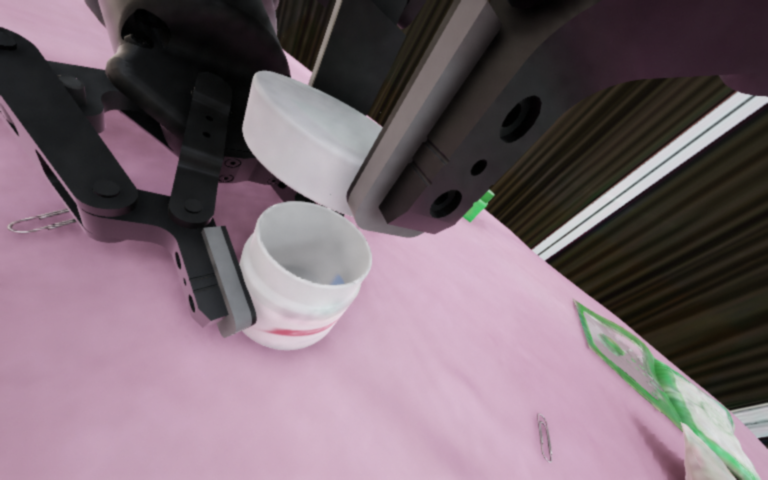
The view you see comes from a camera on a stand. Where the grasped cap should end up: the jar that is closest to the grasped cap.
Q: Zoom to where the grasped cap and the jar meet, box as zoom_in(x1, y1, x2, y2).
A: zoom_in(140, 60, 440, 360)
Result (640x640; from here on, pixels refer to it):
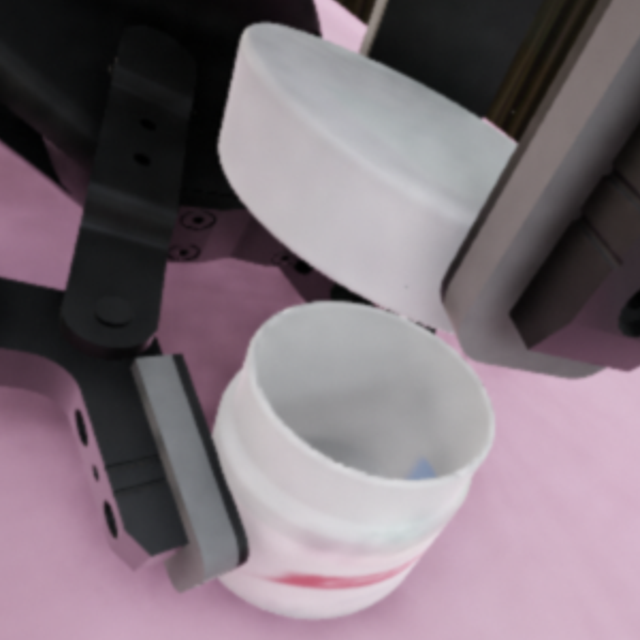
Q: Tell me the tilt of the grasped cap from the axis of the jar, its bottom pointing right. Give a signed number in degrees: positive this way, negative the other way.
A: 0
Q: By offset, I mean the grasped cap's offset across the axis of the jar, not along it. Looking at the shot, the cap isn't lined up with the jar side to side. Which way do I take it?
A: Right
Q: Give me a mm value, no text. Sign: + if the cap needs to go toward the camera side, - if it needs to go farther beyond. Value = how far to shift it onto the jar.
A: 1
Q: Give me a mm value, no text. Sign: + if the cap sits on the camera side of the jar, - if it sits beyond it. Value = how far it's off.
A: -1
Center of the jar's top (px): (388, 380)
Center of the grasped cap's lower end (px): (427, 227)
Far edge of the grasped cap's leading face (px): (453, 183)
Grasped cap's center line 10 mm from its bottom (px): (456, 167)
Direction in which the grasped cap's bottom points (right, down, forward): [-0.51, 0.69, 0.52]
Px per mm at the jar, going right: 5.6
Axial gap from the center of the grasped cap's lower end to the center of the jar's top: 29 mm
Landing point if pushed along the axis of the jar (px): (363, 364)
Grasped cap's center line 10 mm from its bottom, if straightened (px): (455, 167)
